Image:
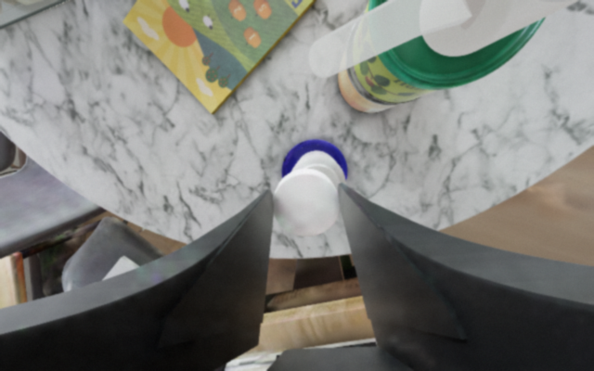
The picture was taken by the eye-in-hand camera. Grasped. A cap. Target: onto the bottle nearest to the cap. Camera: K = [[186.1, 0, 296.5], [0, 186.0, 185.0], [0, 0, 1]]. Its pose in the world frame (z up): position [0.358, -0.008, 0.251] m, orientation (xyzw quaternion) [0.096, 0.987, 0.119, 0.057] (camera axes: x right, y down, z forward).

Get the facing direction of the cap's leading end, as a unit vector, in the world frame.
[0.05, -0.08, -1.00]
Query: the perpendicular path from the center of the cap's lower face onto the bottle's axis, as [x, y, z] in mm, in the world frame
[-8.6, -0.7, 0.0]
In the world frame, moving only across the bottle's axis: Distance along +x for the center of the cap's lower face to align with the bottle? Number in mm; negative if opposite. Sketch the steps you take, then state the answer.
Move right ≈ 8.3 mm, along [-0.97, 0.22, 0.00]
Move to the far side ≈ -2.6 mm, along [0.22, 0.97, 0.00]
x: 8.3 × -0.97 + -2.6 × 0.22 = -8.6 mm
=> -8.6
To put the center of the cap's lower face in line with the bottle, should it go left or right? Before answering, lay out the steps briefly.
Leading end at [306, 199], bottle at [316, 190]
Gap along the axis ≈ 16.5 mm
Pushed straight on, it lands at [306, 192]
Its miss has a component of 10.0 px left
Scale that way ≈ 1.21 px/mm
Offset = 10.0 / 1.21 = 8.3 mm
=> right
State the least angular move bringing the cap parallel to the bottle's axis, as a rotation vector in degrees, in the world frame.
[4, 3, 0]
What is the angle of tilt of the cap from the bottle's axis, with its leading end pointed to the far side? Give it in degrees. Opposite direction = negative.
-4
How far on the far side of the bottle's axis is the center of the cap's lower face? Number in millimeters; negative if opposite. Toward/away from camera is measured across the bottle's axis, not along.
2.6
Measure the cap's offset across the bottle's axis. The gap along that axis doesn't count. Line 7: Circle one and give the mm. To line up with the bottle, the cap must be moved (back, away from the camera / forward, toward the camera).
Forward, toward the camera, 2.6 mm
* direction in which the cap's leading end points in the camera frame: [0.02, -0.31, 0.95]
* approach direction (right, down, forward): [0.09, -0.25, 0.97]
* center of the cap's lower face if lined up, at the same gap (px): [317, 196]
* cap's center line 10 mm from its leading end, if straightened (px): [305, 203]
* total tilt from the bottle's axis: 5°
